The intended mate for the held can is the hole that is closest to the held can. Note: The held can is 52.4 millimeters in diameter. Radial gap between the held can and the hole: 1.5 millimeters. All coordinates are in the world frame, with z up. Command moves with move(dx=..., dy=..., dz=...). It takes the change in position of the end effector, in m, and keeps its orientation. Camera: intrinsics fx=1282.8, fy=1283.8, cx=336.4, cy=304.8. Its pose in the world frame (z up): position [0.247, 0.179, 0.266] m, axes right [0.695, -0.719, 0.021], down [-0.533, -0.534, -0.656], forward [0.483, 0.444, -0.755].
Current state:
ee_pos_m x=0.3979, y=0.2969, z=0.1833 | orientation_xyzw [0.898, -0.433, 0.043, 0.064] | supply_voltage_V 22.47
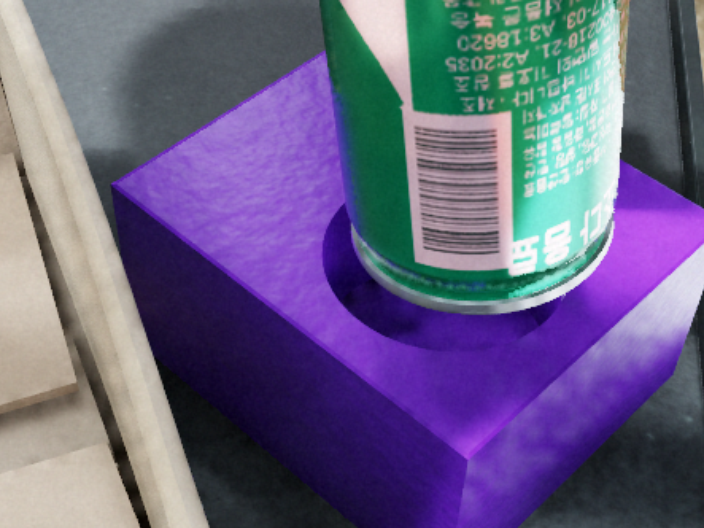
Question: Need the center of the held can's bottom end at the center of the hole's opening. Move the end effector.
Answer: move(dx=0.0091, dy=0.0140, dz=-0.0264)
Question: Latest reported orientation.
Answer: [0.898, -0.433, 0.043, 0.064]
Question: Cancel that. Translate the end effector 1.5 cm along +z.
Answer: move(dx=0.0000, dy=0.0000, dz=0.0150)
